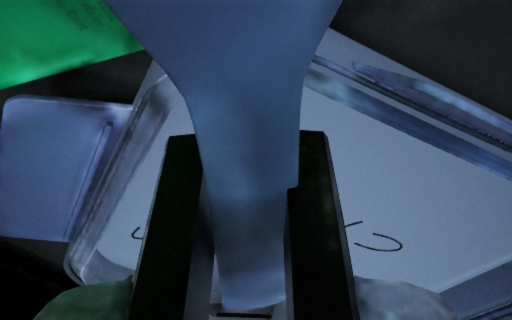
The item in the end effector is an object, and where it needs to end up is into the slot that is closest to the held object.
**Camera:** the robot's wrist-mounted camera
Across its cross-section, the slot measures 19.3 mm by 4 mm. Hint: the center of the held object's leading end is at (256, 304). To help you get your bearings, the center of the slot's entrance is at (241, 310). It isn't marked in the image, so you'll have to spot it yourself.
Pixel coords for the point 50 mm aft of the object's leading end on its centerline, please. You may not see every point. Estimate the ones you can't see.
(252, 247)

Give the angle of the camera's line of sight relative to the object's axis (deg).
12°

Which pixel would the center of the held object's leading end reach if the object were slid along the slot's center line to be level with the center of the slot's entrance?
(257, 307)

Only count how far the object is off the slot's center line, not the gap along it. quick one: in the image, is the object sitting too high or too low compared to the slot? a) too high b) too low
a

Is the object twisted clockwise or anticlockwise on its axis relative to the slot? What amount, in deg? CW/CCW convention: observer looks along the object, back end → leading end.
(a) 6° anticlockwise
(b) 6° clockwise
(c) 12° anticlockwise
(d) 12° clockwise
c

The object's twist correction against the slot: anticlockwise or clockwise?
The twist correction is clockwise.

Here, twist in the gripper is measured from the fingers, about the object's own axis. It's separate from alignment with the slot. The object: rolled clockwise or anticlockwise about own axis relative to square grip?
Anticlockwise

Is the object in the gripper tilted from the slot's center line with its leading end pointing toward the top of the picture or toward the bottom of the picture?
Down

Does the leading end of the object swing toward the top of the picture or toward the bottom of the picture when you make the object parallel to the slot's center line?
Up

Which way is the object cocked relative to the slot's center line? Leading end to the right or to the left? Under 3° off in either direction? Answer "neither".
neither

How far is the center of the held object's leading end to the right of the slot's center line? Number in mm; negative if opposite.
+5

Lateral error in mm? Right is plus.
5 mm

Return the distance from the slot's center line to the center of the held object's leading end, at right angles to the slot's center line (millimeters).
5 mm
